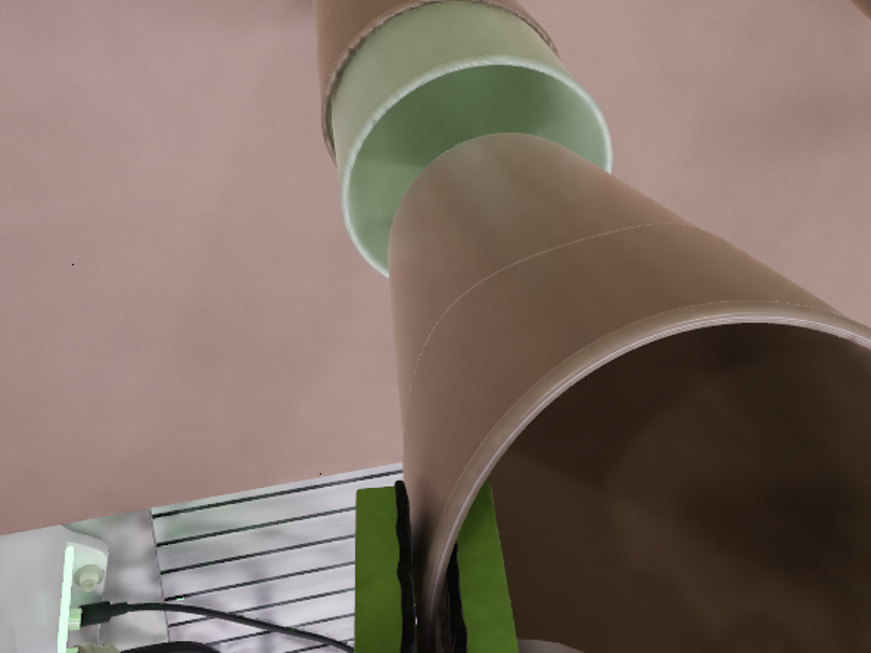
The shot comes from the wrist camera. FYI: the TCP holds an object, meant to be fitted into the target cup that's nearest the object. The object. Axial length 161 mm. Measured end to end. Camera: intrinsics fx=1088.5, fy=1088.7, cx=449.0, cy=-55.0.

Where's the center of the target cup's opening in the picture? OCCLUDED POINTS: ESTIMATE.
[481, 183]

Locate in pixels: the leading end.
[503, 246]

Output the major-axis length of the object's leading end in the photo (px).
234

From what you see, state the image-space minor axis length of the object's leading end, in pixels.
220

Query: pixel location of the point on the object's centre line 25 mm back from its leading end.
[522, 277]

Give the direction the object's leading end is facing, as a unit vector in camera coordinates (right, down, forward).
[-0.16, -0.05, 0.99]

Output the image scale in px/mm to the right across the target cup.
3.2

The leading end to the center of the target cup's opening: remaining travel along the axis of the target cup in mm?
37.1 mm

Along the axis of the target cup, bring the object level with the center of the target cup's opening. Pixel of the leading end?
[472, 172]

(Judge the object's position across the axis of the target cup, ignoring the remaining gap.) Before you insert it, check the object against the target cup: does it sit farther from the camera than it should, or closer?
Closer

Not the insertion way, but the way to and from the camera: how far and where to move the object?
4.9 mm farther from the camera

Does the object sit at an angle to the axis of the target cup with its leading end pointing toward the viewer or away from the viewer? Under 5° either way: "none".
away

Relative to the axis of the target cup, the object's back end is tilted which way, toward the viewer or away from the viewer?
toward
